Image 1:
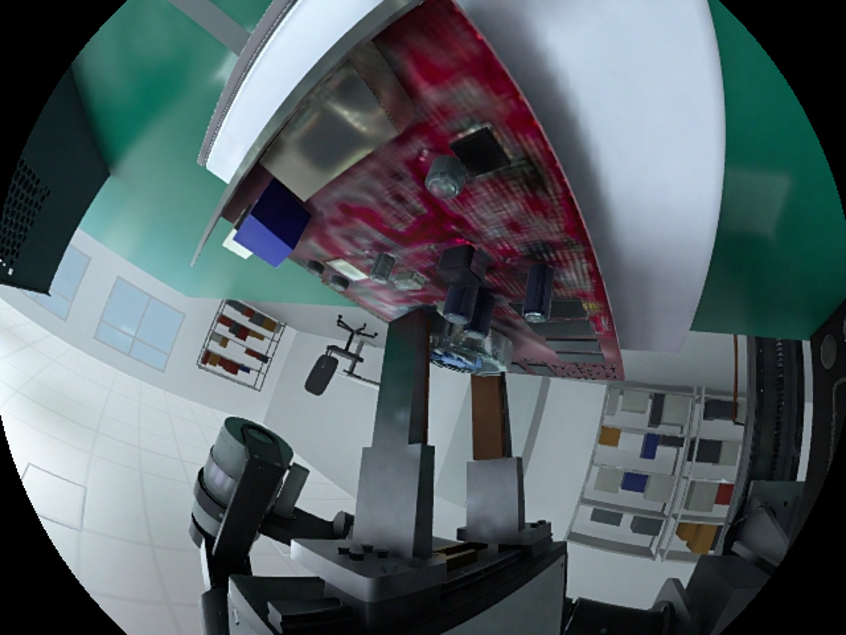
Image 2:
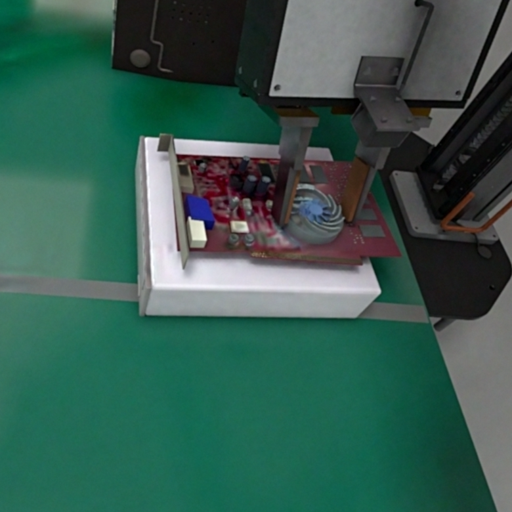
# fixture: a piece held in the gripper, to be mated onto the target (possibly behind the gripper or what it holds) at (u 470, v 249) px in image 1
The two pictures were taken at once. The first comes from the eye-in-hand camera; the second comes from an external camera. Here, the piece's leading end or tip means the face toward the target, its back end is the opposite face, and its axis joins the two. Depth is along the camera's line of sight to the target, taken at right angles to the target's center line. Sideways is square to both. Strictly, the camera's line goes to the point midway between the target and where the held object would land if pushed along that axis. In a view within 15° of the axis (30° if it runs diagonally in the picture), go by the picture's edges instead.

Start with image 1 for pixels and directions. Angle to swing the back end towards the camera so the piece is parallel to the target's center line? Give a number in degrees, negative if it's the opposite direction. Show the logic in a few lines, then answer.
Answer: If it were straight, the piece would be seen about 69° from end-on
It's seen about 68° from end-on
Its back end leans 69 - 68 = 1° closer to the camera, so its leading end points farther from the camera
Answer: -1
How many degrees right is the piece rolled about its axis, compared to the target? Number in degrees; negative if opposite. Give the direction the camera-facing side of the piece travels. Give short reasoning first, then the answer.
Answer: Across its leading end, its midline runs from (365, 312) to (628, 298)
Matched to the target, that would run from (361, 310) to (629, 303)
So it's rolled about 3° left
Answer: -3
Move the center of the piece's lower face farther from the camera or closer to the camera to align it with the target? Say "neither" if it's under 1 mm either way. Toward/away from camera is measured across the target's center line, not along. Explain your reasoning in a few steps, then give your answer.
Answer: Image 1: leading end at (459, 307), target at (470, 249)
Image 2: leading end at (275, 206), target at (250, 207)
Let g be the gap along the axis, d the offset away from image 1's camera, and s the offset to the right in image 1
s ≈ 2.0 mm
In image 1 it looks 20.5 mm out along the axis: 0.84 g + 0.54 d - 0.01 s = 20.5
In image 2 it looks 16.9 mm across the axis (right is positive): 0.98 d + 0.18 s = 16.9
Solving: g = 13.6 mm, d = 16.9 mm
Answer: Closer
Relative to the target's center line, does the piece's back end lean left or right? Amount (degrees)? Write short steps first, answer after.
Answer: Leading end at (459, 307)
10 mm back along its center line: (453, 333)
If it were straight, that would be at (451, 333)
The difference has a component of 1.2 px right
At about 2.94 px/mm, that's 1.2 / 2.94 = 0.4 mm
Its back end leans asin(0.4 / 10) = 2° that way, so its leading end points left
Answer: 2° right
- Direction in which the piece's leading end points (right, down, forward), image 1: [0.27, -0.91, 0.31]
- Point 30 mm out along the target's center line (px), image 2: (261, 182)
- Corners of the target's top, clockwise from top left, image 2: (140, 135), (329, 147), (382, 292), (145, 287)
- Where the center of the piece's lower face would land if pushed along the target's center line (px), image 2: (270, 216)
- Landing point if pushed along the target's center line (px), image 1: (469, 274)
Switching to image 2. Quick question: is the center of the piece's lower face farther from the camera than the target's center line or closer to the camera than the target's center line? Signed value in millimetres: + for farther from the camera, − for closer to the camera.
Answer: -0.5
